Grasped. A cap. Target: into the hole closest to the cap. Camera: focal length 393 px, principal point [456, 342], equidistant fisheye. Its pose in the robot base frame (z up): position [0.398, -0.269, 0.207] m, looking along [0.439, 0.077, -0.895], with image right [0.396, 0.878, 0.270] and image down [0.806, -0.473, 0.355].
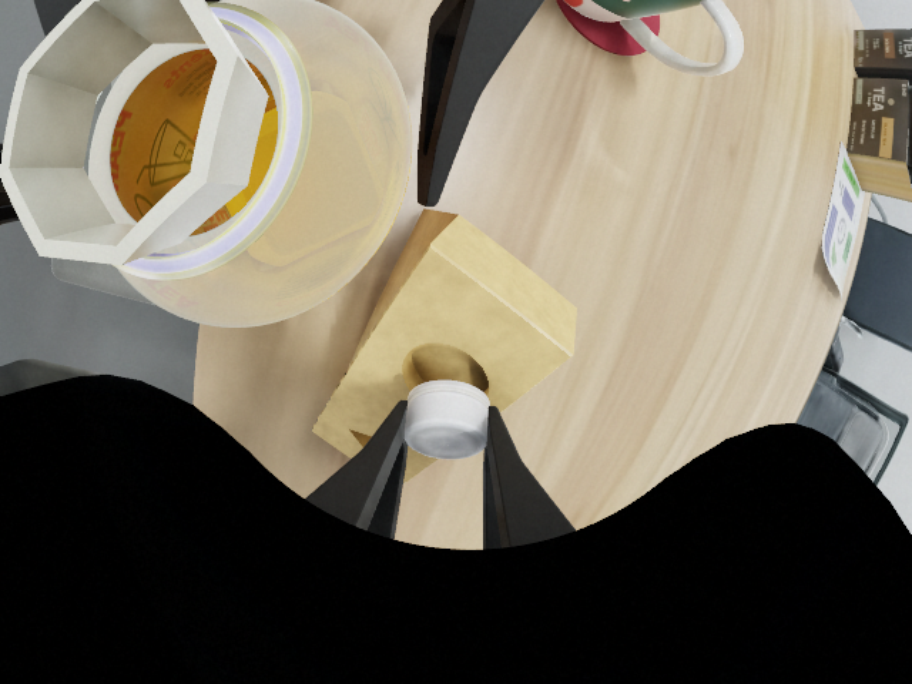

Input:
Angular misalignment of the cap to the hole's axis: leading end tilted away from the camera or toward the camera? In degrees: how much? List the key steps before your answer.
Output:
Leading end at [448, 404]
10 mm back along its center line: [446, 428]
If it were straight, that would be at [439, 423]
The difference has a component of 2.4 px away from the camera
At about 1.8 px/mm, that's 2.4 / 1.8 = 1.3 mm
Its tail end leans asin(1.3 / 10) = 7° that way, so its leading end points toward the camera
Answer: Toward, 7°
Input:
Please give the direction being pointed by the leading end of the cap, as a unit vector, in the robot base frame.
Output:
[-0.29, 0.46, -0.84]
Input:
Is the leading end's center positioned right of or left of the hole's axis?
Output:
Right
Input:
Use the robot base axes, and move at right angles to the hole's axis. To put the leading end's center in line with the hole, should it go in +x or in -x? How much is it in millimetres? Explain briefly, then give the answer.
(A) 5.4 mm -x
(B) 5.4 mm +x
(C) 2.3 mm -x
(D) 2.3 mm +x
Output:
Move right ≈ -4.9 mm, along [0.68, 0.59, 0.42]
Move away from the camera ≈ -2.8 mm, along [0.73, -0.56, -0.40]
x: -4.9 × 0.68 + -2.8 × 0.73 = -5.4 mm
Answer: A
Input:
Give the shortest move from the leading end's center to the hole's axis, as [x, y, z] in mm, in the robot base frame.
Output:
[-5.4, -1.4, -1.0]
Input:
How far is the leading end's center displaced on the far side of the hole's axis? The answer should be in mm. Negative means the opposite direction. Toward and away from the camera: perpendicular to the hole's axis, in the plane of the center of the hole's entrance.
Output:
2.8
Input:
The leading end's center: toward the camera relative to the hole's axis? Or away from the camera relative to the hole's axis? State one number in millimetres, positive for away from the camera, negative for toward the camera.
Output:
2.8
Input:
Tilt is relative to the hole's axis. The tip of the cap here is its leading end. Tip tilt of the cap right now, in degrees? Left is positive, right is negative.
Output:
+16°
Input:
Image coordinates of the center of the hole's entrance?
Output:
[444, 381]
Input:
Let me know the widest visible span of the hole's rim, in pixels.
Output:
91 px
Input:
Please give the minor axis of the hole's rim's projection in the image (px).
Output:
65 px
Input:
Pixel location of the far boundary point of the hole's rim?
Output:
[432, 408]
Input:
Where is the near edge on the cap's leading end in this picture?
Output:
[461, 381]
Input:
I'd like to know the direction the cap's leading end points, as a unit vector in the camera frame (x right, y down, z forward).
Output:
[0.06, -0.75, 0.66]
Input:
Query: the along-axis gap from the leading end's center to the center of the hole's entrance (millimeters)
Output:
7.1 mm
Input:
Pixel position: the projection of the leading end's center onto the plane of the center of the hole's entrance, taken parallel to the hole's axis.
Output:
[454, 391]
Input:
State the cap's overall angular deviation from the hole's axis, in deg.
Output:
18°
